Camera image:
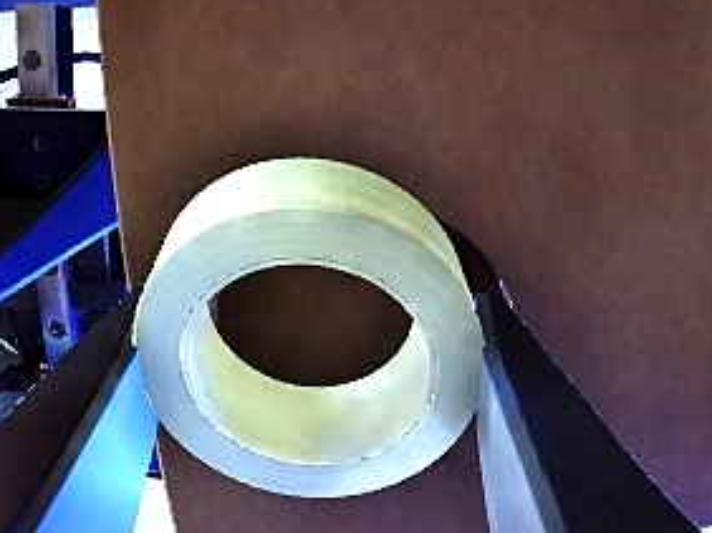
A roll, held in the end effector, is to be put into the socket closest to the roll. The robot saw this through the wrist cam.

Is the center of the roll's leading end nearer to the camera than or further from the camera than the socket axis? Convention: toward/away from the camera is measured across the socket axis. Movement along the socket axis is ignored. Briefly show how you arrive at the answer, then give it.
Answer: Leading end at [310, 302], socket at [361, 350]
Gap along the axis ≈ 4.4 mm
Pushed straight in, it lands at [312, 292]
Its miss has a component of 54.4 px nearer to the camera
Scale that way ≈ 5.99 px/mm
Offset = 54.4 / 5.99 = 9.1 mm
So: Nearer
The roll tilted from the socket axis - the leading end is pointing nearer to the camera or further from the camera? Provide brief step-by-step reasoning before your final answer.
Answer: If it were straight, the roll would be seen about 20° from end-on
It's seen about 30° from end-on
Its rear end leans 30 - 20 = 10° further from the camera, so its leading end points nearer to the camera
So: Nearer
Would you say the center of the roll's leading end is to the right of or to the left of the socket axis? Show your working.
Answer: Leading end at [310, 302], socket at [361, 350]
Gap along the axis ≈ 4.4 mm
Pushed straight in, it lands at [312, 292]
Its miss has a component of 53.4 px to the left
Scale that way ≈ 6.55 px/mm
Offset = 53.4 / 6.55 = 8.2 mm
So: Left
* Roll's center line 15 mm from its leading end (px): [305, 359]
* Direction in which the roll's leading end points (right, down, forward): [-0.02, -0.23, 0.97]
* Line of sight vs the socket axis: 24°
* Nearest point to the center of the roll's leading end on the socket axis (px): [362, 361]
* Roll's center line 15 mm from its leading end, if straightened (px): [304, 341]
